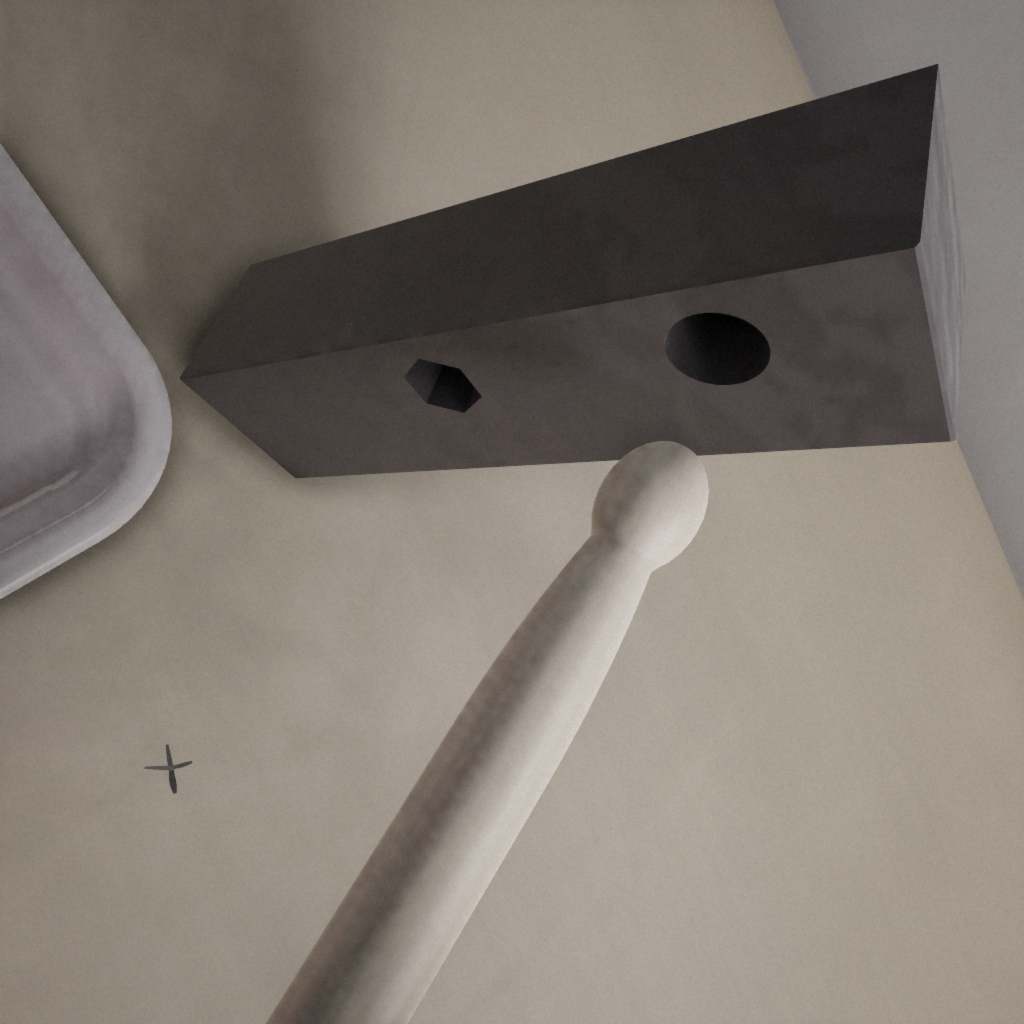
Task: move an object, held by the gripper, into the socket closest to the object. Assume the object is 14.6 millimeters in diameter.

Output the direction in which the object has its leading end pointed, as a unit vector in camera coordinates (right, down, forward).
[0.53, -0.82, 0.22]
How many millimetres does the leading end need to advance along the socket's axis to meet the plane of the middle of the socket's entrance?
16.6 mm
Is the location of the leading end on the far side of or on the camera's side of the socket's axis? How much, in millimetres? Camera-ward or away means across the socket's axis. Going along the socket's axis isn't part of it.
2.5 mm to the far side
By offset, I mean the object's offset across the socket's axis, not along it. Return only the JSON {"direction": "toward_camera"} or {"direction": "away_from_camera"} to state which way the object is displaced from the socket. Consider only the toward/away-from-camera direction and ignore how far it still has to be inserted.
{"direction": "away_from_camera"}
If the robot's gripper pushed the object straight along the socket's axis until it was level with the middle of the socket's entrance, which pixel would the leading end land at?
(706, 360)
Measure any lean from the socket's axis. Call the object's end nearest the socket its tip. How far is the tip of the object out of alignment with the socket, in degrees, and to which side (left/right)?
15.8 degrees, right
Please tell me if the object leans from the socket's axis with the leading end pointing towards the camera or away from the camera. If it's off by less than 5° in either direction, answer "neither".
Towards
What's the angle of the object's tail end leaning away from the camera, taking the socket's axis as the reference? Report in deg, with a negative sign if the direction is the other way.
11.0
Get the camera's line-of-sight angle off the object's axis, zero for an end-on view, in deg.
67.5
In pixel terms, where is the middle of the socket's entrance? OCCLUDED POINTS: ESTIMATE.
(716, 350)
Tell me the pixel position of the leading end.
(684, 449)
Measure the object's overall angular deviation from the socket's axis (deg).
19.2
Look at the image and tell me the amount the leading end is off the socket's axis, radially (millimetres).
2.7
